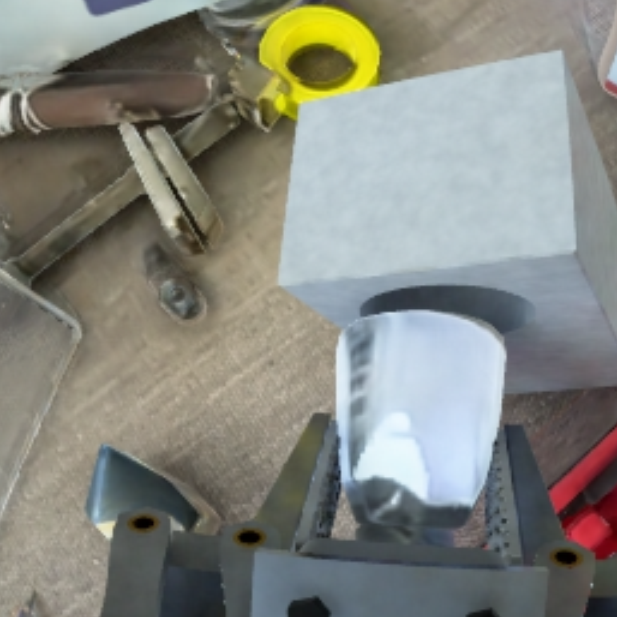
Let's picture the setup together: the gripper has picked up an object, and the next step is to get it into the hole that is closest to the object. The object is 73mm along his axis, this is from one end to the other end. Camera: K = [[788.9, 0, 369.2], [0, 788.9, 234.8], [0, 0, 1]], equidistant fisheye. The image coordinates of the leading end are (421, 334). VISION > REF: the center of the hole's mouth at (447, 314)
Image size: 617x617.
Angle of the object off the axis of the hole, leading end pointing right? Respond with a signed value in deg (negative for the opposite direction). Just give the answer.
-0.2
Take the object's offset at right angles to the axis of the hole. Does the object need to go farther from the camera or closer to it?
Closer to the camera, by 8.0 mm.
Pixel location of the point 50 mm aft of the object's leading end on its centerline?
(412, 528)
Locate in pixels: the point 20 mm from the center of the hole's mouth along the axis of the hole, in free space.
(444, 392)
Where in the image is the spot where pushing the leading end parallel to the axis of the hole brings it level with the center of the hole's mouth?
(421, 323)
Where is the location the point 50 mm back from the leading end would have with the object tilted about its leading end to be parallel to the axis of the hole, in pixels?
(411, 528)
